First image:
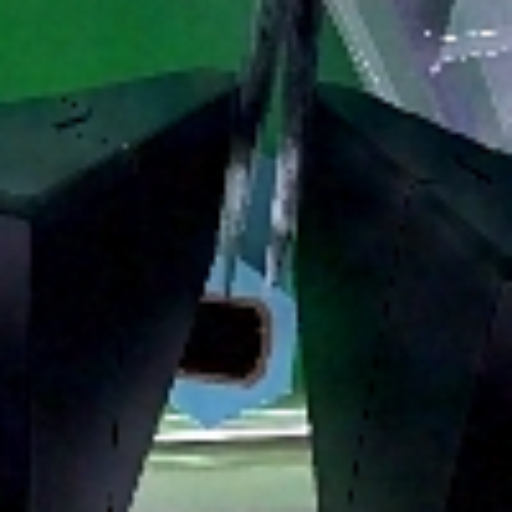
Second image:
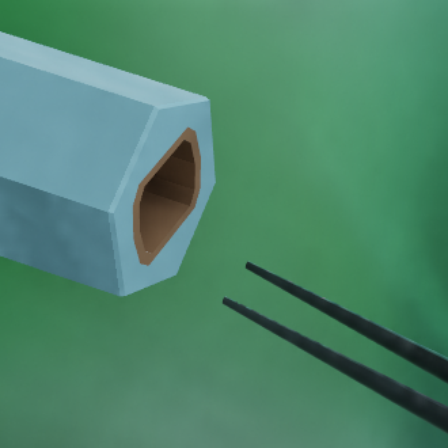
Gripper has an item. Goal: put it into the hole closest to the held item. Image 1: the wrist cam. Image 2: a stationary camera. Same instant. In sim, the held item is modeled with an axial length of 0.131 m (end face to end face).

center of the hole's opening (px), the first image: (216,338)
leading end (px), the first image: (246,295)
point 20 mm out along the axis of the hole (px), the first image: (214,343)
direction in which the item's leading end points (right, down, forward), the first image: [-0.04, 0.28, 0.96]
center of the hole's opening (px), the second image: (168,196)
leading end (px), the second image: (235,282)
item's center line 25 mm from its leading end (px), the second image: (411,375)
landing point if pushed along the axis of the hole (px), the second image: (158,256)
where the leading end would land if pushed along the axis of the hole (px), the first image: (246,295)

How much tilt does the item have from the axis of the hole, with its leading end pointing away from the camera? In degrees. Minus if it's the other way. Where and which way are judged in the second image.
-11.2

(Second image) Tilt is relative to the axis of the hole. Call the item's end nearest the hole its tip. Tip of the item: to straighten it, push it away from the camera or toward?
Away

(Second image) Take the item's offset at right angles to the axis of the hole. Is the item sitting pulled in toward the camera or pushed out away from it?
Pushed out away from the camera, 2.8 mm.

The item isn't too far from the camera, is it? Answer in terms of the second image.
Yes, it is.

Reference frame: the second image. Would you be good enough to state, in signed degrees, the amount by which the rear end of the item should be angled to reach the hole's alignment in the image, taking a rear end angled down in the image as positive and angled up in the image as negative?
-10.1°

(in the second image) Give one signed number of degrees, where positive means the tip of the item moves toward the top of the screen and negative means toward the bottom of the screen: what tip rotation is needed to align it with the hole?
-10.1
